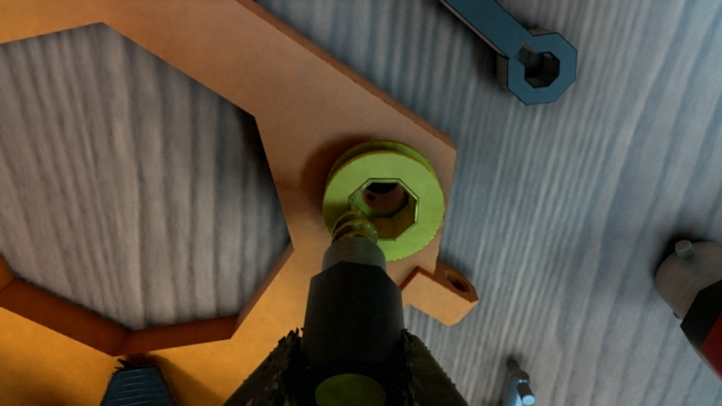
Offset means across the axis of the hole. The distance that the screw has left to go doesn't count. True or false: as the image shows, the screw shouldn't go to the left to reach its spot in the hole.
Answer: True
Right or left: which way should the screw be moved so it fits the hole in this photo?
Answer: right
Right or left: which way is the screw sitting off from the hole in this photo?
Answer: left
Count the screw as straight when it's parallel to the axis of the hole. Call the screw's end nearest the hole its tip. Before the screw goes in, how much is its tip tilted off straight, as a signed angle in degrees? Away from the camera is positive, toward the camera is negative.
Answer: -7°
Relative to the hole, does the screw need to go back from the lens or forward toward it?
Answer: Forward toward the lens, 3.2 mm.
